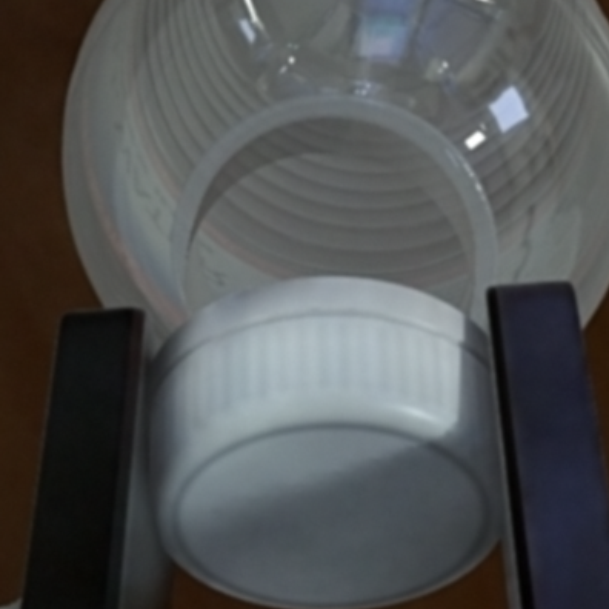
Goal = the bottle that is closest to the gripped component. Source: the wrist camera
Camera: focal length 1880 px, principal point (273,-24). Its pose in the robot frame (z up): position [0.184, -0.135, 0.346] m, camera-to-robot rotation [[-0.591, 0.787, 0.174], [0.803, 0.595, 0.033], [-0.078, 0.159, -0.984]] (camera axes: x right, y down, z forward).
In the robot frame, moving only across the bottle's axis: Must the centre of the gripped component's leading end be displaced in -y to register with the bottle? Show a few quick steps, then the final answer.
Move right ≈ -1.1 mm, along [-0.48, 0.88, 0.00]
Move away from the camera ≈ -4.7 mm, along [0.88, 0.48, 0.00]
y: -1.1 × 0.88 + -4.7 × 0.48 = -3.2 mm
So: yes

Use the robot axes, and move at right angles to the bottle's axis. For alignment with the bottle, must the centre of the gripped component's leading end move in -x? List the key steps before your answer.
Move right ≈ -1.1 mm, along [-0.48, 0.88, 0.00]
Move away from the camera ≈ -4.7 mm, along [0.88, 0.48, 0.00]
x: -1.1 × -0.48 + -4.7 × 0.88 = -3.6 mm
So: yes

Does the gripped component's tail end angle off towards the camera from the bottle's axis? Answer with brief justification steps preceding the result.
Leading end at (326,392)
10 mm back along its center line: (329,500)
If it were straight, that would be at (319,443)
The difference has a component of 63.1 px away from the camera
At about 12.55 px/mm, that's 63.1 / 12.55 = 5.0 mm
Its tail end leans asin(5.0 / 10) = 30° that way, so its leading end points towards the camera
So: no

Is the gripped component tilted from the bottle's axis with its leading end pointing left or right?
left

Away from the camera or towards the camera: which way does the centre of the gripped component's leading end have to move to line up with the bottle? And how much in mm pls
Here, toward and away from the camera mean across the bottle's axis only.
4.7 mm towards

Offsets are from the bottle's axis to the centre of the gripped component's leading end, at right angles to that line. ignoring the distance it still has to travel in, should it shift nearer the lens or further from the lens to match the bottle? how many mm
nearer the lens, 4.7 mm

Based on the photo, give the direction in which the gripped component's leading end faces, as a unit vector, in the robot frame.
[-0.37, -0.36, -0.85]

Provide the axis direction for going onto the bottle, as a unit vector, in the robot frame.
[0.00, 0.00, -1.00]

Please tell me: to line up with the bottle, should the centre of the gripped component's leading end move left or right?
left

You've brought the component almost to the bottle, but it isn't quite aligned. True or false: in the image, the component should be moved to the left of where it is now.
True
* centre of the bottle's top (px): (326,293)
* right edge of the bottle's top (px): (472,315)
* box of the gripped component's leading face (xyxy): [145, 273, 506, 497]
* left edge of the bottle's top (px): (182,271)
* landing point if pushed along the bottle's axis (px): (332,347)
